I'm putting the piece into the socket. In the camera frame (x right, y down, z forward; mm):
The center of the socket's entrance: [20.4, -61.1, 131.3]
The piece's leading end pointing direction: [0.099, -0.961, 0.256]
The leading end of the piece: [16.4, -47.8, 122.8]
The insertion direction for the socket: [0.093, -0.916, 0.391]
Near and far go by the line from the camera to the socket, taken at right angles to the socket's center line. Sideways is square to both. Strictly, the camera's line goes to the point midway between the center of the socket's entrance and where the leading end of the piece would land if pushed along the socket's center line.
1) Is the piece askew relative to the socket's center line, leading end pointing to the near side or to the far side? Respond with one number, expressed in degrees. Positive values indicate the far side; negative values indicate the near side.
-8
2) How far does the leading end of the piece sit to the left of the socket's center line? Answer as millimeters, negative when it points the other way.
2.3
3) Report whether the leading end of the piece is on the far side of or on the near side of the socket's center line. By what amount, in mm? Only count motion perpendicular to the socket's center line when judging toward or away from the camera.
2.8 mm to the near side
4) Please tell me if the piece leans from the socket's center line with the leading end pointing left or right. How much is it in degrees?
1° right
